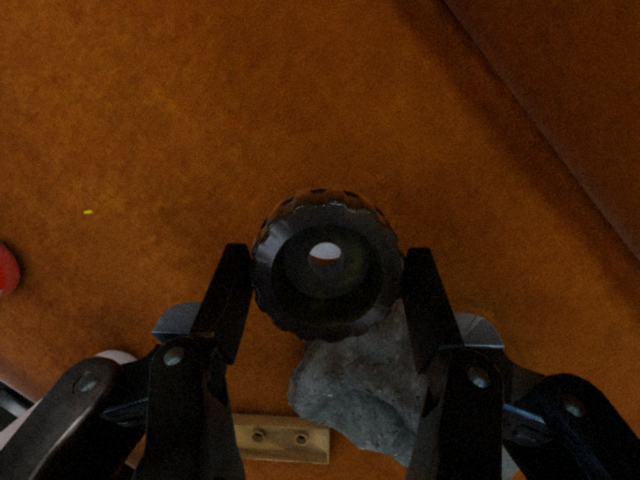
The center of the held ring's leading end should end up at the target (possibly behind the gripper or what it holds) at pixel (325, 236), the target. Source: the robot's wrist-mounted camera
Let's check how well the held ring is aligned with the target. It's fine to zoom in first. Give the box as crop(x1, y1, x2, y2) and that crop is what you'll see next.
crop(230, 190, 410, 370)
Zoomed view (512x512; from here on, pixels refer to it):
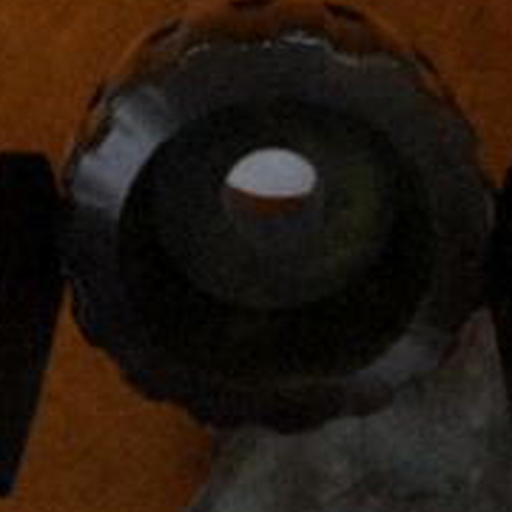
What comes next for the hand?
Tilt the held ring's back end 6 degrees left and 2 degrees to the far side, pivoting on its leading end. Move the held ring 1.4 mm left and 3.7 mm to the near side. Then guide it straight on.
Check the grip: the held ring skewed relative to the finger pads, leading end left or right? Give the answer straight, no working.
Left
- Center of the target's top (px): (270, 131)
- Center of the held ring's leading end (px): (270, 169)
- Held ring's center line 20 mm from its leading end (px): (274, 217)
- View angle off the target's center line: 18 degrees
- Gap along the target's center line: 8.7 mm
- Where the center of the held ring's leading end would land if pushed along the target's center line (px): (274, 152)
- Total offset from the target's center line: 4.0 mm
